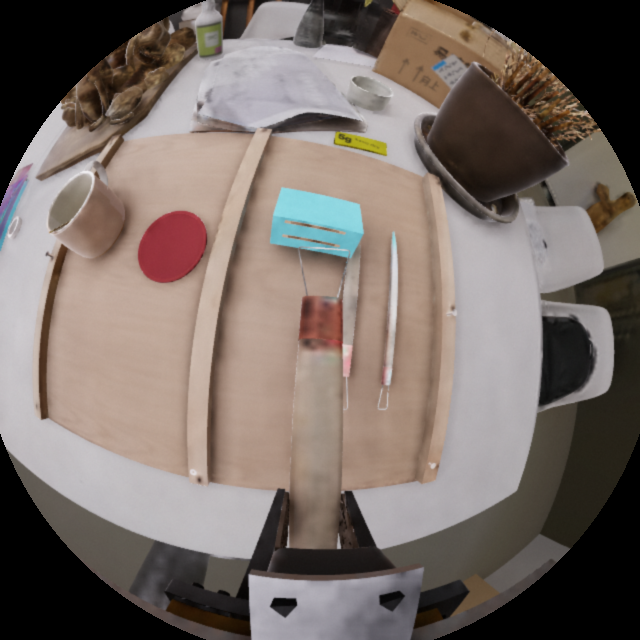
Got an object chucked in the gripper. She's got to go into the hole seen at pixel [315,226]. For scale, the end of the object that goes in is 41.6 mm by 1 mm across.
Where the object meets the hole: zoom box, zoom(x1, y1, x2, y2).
zoom(200, 200, 500, 500)
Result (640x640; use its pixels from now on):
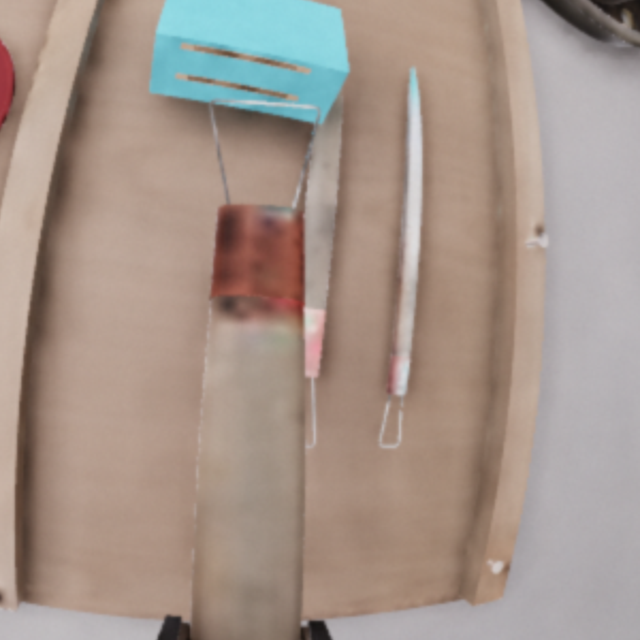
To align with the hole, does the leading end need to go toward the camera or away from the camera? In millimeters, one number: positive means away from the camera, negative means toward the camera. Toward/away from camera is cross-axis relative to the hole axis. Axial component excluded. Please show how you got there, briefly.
Leading end at (265, 102), hole at (246, 57)
Gap along the axis ≈ 23.0 mm
Pushed straight in, it lands at (266, 62)
Its miss has a component of 4.1 px away from the camera
Scale that way ≈ 1.87 px/mm
Offset = 4.1 / 1.87 = 2.2 mm
Answer: -2.2
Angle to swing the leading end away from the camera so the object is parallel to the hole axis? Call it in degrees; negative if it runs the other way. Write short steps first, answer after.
Leading end at (265, 102)
50 mm back along its center line: (261, 215)
If it were straight, that would be at (261, 215)
The difference has a component of 0.2 px away from the camera
At about 1.7 px/mm, that's 0.2 / 1.7 = 0.1 mm
Its back end leans asin(0.1 / 50) = 0° that way
Answer: 0
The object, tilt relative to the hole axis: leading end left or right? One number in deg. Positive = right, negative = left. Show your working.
Leading end at (265, 102)
50 mm back along its center line: (261, 215)
If it were straight, that would be at (261, 215)
The difference has a component of 0.2 px right
At about 3.19 px/mm, that's 0.2 / 3.19 = 0.1 mm
Its back end leans asin(0.1 / 50) = 0° that way
Answer: 0
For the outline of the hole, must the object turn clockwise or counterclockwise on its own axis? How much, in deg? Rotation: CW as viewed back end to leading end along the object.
Clockwise, 10°
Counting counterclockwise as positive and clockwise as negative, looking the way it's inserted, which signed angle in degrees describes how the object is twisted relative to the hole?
10°
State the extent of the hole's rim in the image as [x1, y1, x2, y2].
[193, 46, 298, 69]
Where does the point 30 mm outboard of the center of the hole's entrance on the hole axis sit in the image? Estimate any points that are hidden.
(242, 110)
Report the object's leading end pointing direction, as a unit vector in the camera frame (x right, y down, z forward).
[0.04, -0.89, 0.46]
